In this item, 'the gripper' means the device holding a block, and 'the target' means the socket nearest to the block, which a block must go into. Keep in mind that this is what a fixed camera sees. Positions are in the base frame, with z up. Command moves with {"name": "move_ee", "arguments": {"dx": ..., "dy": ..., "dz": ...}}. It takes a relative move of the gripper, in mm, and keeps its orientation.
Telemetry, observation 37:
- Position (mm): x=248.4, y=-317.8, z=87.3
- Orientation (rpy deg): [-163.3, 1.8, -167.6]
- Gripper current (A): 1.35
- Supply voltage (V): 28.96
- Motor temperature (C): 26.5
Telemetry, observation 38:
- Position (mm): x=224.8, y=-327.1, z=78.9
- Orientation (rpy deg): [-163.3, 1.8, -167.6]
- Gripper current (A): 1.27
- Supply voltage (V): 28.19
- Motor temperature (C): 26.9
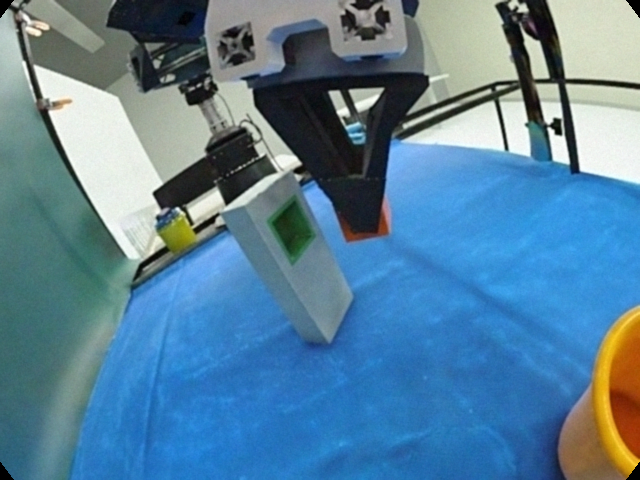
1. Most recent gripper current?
1.27 A
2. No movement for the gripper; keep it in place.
{"name": "move_ee", "arguments": {"dx": 0.0, "dy": 0.0, "dz": 0.0}}
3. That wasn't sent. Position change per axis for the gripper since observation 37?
x=-23.6, y=-9.3, z=-8.4
